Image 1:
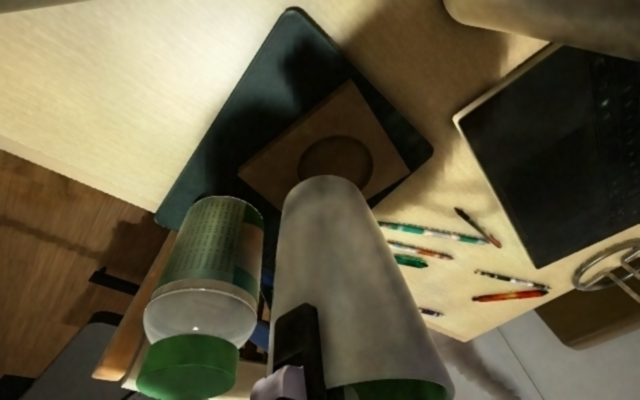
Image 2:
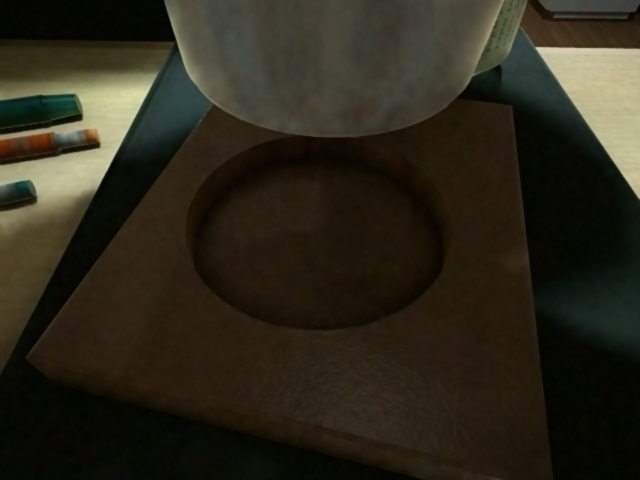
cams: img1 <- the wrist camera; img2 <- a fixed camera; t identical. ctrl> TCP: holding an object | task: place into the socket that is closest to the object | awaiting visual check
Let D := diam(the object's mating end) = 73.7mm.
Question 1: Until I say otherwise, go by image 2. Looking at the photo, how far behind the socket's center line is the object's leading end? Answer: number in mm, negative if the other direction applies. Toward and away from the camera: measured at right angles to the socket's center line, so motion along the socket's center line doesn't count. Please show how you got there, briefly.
Image 2: leading end at (328, 60), socket at (318, 212)
Image 1: leading end at (323, 207), socket at (335, 171)
Let g be the gap along the axis, d the offset away from image 2's camera, and s the offset to the right in image 2
s ≈ 1.7 mm
In image 2 it looks 39.8 mm out along the axis: 0.7 g + 0.71 d - 0.01 s = 39.8
In image 1 it looks -19.7 mm across the axis (right is positive): -0.84 d - 0.54 s = -19.7
Solving: g = 34.2 mm, d = 22.4 mm
Answer: +22.4
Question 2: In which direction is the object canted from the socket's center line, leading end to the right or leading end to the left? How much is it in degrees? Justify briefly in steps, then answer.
Leading end at (328, 60)
10 mm back along its center line: (329, 20)
If it were straight, that would be at (329, 20)
The difference has a component of 0.7 px to the right
At about 4.1 px/mm, that's 0.7 / 4.1 = 0.2 mm
Its tail end leans asin(0.2 / 10) = 1° that way, so its leading end points to the left
Answer: 1 degree left
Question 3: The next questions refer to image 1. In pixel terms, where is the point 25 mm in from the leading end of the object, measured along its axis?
(326, 225)
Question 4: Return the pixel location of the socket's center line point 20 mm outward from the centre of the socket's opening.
(338, 183)
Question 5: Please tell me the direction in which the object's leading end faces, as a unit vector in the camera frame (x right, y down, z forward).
[-0.10, -0.60, 0.80]
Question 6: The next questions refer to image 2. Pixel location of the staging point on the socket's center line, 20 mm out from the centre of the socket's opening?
(319, 157)
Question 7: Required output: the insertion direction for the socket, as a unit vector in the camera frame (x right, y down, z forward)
[-0.01, 0.65, 0.76]
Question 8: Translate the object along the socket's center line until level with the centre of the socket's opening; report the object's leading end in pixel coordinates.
(325, 163)
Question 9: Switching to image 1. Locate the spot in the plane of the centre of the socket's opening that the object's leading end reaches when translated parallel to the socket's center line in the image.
(319, 186)
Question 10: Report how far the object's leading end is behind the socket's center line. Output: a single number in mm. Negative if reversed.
+12.0
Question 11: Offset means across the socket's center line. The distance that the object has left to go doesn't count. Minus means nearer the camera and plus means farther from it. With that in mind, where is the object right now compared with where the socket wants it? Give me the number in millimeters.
+12.0 mm
